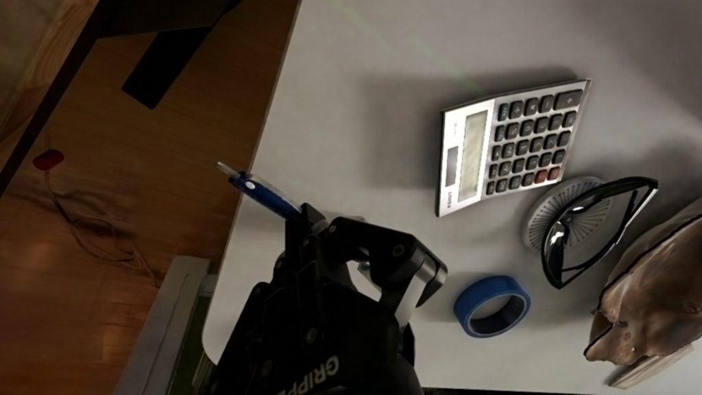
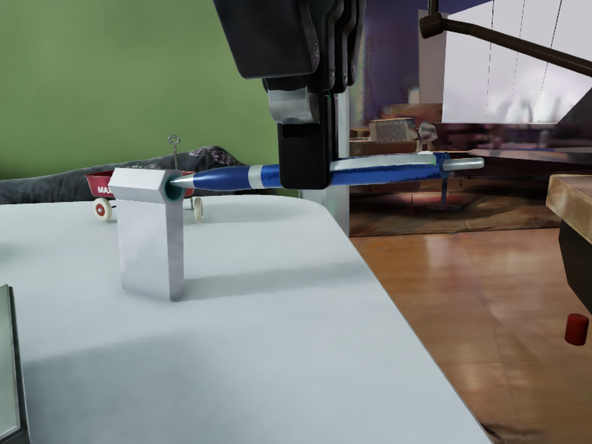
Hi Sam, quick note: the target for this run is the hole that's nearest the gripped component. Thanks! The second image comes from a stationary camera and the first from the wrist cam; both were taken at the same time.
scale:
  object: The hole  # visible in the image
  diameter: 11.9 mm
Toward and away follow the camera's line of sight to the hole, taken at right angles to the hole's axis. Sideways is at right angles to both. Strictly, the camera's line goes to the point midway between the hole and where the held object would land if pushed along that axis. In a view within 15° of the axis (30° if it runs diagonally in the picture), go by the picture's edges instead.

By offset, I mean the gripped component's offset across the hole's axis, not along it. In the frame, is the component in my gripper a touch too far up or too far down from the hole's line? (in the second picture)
up
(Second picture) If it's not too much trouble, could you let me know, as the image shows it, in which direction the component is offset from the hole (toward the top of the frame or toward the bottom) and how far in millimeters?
Toward the top of the frame, 2.7 mm
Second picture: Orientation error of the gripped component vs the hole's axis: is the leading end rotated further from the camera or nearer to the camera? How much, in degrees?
Nearer, 7 degrees
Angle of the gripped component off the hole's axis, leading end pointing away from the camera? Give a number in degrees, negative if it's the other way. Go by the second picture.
-7
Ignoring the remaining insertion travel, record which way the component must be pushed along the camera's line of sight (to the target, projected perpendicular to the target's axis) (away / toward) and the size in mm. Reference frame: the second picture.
Away, 2.3 mm
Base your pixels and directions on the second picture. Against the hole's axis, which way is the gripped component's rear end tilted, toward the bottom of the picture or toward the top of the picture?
Up
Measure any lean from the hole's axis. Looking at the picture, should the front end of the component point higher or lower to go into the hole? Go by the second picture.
higher
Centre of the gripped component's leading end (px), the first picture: (369, 264)
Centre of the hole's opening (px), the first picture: (367, 263)
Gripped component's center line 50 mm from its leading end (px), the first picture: (328, 237)
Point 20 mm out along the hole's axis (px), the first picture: (354, 249)
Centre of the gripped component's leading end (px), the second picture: (171, 182)
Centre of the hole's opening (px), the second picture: (174, 188)
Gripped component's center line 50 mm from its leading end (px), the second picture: (263, 176)
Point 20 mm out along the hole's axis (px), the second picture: (205, 190)
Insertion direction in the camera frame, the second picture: [-0.88, -0.10, 0.47]
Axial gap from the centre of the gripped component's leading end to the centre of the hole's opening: 0.5 mm
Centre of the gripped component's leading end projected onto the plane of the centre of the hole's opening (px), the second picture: (170, 182)
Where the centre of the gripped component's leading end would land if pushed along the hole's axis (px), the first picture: (370, 265)
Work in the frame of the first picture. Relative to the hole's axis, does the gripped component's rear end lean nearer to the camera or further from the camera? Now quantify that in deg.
Nearer, 2 degrees
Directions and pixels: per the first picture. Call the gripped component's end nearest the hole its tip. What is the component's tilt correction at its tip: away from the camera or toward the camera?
The tip needs 2° toward the camera.
